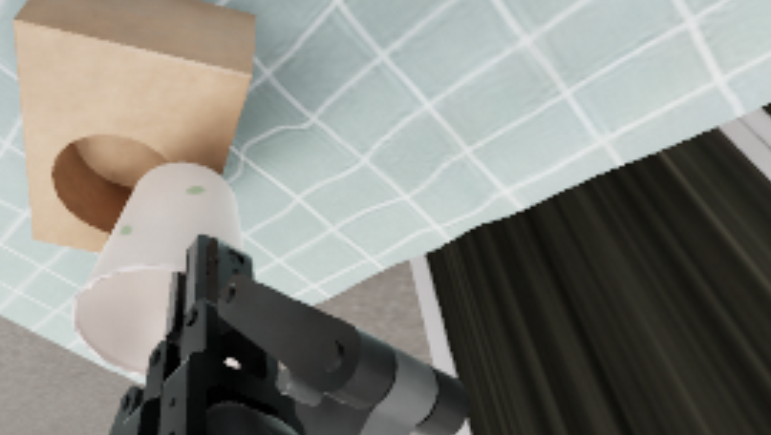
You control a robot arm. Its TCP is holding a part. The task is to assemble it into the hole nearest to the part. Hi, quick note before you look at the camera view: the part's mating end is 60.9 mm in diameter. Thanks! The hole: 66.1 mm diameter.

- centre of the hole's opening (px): (118, 190)
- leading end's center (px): (184, 203)
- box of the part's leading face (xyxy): [133, 160, 236, 240]
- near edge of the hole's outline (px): (127, 137)
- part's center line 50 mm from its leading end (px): (173, 278)
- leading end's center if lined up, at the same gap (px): (117, 192)
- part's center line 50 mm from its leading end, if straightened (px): (170, 283)
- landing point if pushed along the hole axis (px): (185, 201)

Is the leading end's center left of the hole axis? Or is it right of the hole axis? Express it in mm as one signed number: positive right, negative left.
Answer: 33.5

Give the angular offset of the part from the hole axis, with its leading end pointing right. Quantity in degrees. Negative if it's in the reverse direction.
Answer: 0

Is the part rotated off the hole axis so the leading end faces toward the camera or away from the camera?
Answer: away

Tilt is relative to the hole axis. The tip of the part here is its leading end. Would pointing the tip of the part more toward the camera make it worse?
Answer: No
